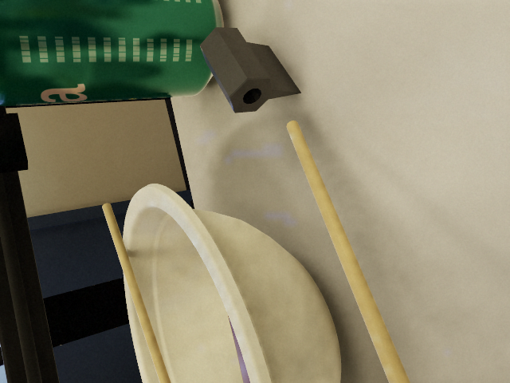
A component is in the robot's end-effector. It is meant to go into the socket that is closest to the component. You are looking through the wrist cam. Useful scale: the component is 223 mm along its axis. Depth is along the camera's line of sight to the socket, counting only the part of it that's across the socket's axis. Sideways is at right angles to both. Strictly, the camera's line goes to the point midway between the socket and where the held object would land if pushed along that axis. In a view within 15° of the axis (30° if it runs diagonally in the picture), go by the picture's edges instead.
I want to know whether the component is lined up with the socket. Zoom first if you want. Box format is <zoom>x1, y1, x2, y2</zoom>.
<zoom>220, 40, 350, 170</zoom>
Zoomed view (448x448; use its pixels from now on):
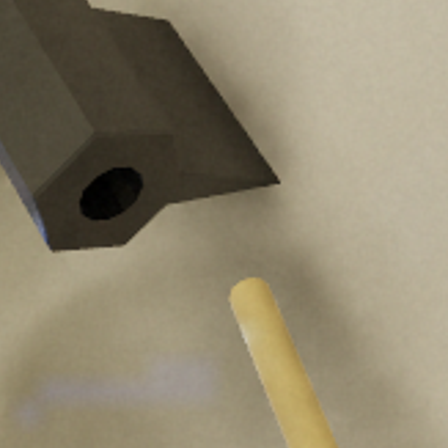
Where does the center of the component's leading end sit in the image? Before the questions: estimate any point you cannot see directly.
(248, 291)
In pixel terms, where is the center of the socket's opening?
(111, 194)
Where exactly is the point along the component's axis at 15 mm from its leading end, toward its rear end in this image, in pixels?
(287, 384)
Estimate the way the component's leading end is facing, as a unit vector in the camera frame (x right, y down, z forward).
[-0.21, -0.73, 0.65]
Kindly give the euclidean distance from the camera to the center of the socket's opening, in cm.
16.8 cm
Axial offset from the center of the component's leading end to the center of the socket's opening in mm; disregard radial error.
17 mm
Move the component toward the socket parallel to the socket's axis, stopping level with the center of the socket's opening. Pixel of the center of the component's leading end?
(180, 187)
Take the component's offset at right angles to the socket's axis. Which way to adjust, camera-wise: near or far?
Near.
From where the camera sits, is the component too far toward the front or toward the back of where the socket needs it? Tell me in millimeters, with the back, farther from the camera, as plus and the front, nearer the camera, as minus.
+6 mm
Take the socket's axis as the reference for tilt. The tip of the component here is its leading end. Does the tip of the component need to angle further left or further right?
Further left
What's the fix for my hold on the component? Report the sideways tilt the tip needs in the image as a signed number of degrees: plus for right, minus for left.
-7°
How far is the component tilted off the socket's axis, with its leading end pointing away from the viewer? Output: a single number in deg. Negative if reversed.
15
